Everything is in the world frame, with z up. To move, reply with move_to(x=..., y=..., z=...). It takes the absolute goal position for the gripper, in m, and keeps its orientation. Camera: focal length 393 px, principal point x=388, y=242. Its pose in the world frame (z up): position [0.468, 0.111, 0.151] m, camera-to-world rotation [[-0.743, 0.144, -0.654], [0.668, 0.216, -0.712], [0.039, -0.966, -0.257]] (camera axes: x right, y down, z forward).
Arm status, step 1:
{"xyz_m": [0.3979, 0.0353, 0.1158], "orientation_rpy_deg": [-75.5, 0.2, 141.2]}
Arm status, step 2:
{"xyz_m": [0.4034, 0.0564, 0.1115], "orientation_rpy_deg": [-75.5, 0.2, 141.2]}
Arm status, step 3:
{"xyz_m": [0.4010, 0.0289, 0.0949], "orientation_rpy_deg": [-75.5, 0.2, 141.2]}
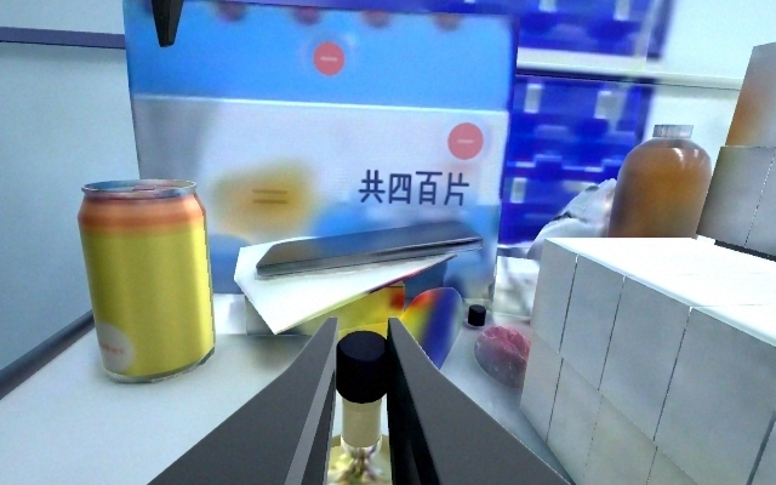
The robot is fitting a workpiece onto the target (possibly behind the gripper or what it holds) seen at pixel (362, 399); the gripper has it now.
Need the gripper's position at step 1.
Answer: [0.3979, 0.0353, 0.1158]
